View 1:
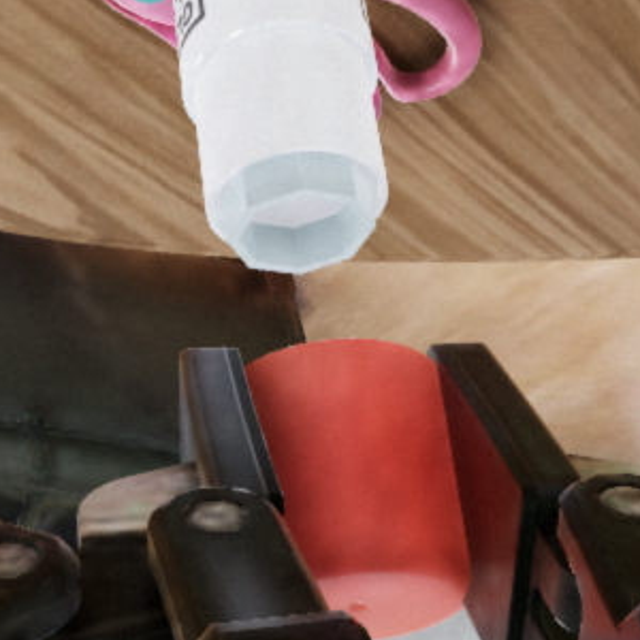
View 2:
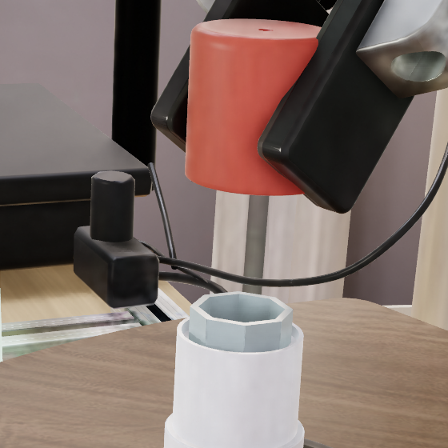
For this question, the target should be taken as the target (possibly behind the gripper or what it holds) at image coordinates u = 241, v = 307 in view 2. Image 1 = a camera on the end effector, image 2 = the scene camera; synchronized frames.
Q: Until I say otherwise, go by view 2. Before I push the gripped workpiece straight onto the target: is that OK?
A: Yes. It's lined up and straight, so guide it straight on.
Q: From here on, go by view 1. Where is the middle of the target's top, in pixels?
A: (300, 233)
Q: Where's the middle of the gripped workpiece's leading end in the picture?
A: (329, 394)
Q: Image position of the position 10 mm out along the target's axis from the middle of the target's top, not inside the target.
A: (310, 300)
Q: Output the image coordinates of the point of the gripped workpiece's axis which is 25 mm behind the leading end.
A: (356, 595)
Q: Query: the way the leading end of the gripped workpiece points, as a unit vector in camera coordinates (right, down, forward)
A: [-0.05, -0.87, 0.50]
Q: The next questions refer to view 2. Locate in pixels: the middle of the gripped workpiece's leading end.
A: (258, 177)
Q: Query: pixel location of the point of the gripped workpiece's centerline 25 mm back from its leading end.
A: (265, 37)
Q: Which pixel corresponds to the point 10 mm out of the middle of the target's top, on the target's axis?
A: (244, 255)
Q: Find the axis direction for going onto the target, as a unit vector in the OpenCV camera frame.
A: [-0.07, 0.94, 0.32]
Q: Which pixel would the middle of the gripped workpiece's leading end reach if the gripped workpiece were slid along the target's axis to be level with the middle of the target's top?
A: (251, 306)
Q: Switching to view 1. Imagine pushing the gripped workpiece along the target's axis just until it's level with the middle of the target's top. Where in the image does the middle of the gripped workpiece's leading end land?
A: (304, 224)
